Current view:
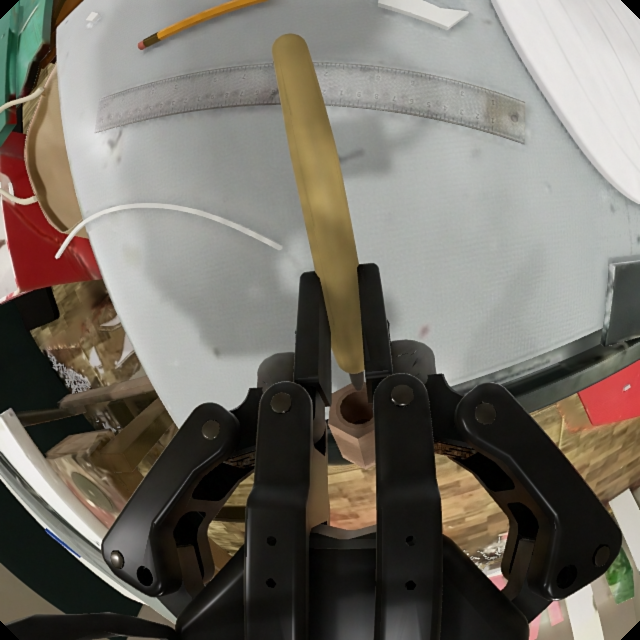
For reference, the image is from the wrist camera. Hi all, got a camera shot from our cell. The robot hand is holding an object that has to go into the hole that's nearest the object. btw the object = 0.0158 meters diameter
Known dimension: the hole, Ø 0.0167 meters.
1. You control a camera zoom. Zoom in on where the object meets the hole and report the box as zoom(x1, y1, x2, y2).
zoom(270, 240, 450, 420)
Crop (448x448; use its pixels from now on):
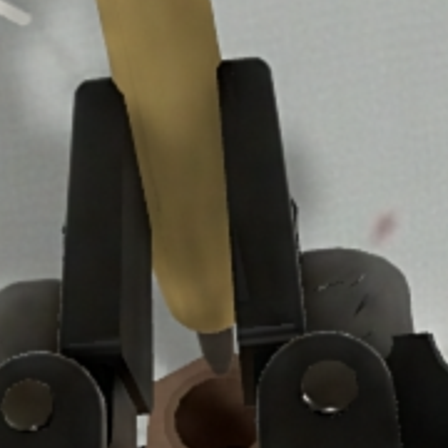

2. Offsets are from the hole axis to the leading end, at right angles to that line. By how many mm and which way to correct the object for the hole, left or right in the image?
1.9 mm left

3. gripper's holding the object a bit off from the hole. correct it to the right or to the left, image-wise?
to the left

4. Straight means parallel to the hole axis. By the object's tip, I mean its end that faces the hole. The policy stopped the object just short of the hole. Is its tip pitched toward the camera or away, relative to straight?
Its tip is pitched toward the camera.

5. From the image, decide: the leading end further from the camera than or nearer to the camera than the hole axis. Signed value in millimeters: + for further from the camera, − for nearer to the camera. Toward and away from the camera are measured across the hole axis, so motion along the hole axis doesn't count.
8.1
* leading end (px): (221, 367)
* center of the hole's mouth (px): (220, 417)
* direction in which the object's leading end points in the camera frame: [0.19, 0.73, 0.65]
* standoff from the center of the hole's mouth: 3.6 mm
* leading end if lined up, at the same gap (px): (218, 408)
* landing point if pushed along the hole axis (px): (222, 377)
